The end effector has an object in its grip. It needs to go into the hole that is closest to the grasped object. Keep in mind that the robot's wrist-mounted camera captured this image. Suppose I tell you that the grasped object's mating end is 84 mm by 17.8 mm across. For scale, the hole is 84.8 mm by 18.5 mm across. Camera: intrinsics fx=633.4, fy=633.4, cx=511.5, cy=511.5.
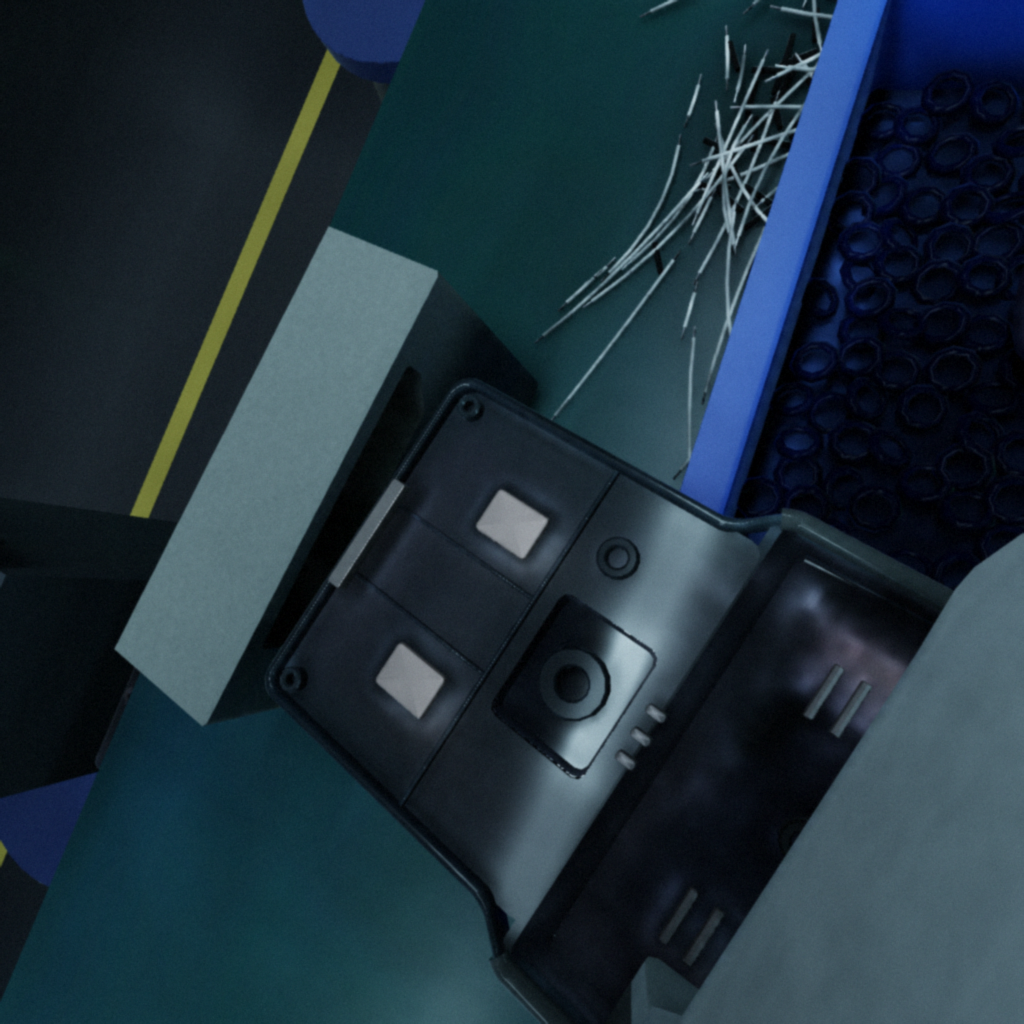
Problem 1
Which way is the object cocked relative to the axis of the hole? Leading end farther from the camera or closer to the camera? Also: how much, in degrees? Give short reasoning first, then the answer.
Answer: Leading end at (376, 533)
50 mm back along its center line: (546, 659)
If it were straight, that would be at (557, 645)
The difference has a component of 1.3 px closer to the camera
At about 0.95 px/mm, that's 1.3 / 0.95 = 1.4 mm
Its rear end leans asin(1.4 / 50) = 2° that way, so its leading end points farther from the camera
Final answer: farther, 2°
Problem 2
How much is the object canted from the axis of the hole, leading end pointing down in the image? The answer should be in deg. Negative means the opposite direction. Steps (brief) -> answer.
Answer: Leading end at (376, 533)
50 mm back along its center line: (546, 659)
If it were straight, that would be at (557, 645)
The difference has a component of 17.3 px down in the image
At about 4.93 px/mm, that's 17.3 / 4.93 = 3.5 mm
Its rear end leans asin(3.5 / 50) = 4° that way, so its leading end points up in the image
Final answer: -4
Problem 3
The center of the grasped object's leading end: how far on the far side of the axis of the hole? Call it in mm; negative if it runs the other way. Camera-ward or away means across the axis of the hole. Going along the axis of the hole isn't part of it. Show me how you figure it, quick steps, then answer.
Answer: Leading end at (376, 533), hole at (352, 512)
Gap along the axis ≈ 21.3 mm
Pushed straight in, it lands at (312, 492)
Its miss has a component of 44.1 px closer to the camera
Scale that way ≈ 2.23 px/mm
Offset = 44.1 / 2.23 = 19.8 mm
Final answer: -19.8
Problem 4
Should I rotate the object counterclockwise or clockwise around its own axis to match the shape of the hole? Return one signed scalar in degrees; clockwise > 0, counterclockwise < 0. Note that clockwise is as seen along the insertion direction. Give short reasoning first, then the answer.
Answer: Across its leading end, its midline runs from (282, 677) to (471, 388)
Matched to the hole, that would run from (291, 677) to (465, 383)
So it's rolled about 4° clockwise
Final answer: -4
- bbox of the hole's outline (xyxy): [269, 366, 423, 648]
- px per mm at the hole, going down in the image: 3.7
